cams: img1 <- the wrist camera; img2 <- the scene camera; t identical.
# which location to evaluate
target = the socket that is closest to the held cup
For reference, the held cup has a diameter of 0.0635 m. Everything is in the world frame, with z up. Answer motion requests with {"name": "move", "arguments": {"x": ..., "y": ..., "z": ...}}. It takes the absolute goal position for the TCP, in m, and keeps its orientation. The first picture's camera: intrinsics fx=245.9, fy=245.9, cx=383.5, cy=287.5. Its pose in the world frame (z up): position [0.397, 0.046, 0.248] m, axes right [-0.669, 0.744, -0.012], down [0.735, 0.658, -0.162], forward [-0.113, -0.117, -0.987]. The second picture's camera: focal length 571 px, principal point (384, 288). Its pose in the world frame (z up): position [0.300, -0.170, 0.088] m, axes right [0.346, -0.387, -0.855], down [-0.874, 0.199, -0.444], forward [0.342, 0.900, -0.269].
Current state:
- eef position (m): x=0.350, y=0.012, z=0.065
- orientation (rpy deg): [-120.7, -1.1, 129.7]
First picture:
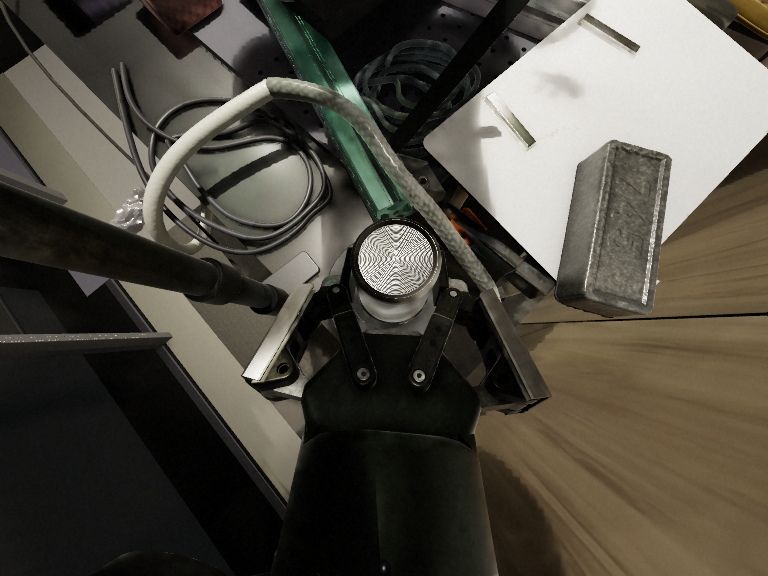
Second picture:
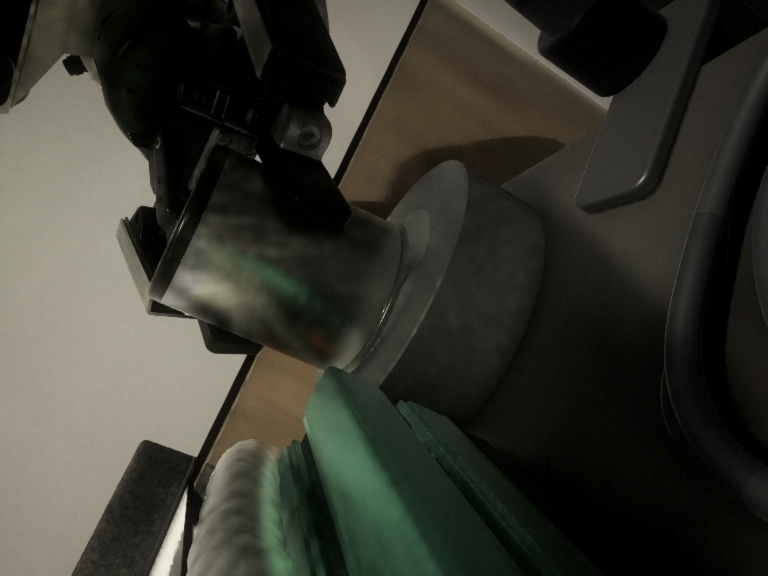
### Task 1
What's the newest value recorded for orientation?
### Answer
[-120.7, -1.1, 129.7]

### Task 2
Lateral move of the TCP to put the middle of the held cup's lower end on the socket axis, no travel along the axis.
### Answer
{"name": "move", "arguments": {"x": 0.356, "y": 0.008, "z": 0.065}}
